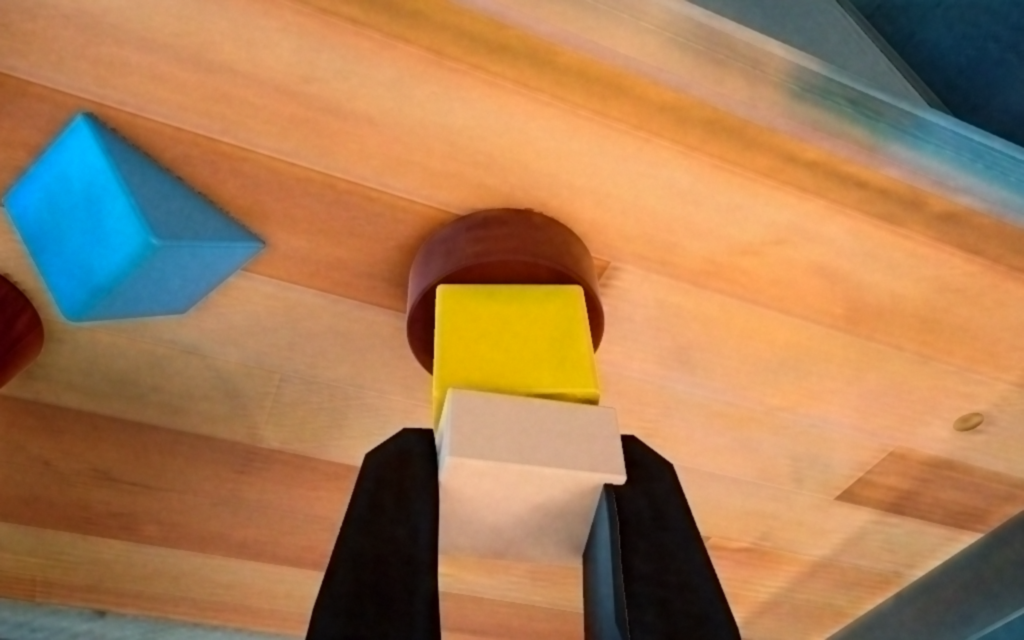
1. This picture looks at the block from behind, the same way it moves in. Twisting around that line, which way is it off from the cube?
Clockwise.

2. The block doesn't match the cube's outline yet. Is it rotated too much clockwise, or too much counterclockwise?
It's rotated too much clockwise.

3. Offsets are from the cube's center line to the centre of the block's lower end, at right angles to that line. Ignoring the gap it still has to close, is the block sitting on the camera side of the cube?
Yes

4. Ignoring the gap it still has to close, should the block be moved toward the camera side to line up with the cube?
No

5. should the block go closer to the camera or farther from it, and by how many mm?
farther from the camera, 2 mm

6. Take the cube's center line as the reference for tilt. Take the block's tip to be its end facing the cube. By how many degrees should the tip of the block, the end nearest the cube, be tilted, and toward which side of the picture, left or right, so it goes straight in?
2° to the left

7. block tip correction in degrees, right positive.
-2

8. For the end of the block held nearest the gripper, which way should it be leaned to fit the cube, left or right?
right

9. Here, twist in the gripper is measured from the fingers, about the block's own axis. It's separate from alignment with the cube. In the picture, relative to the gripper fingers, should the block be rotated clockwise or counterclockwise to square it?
It should be rotated counterclockwise.

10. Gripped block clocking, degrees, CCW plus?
-8°
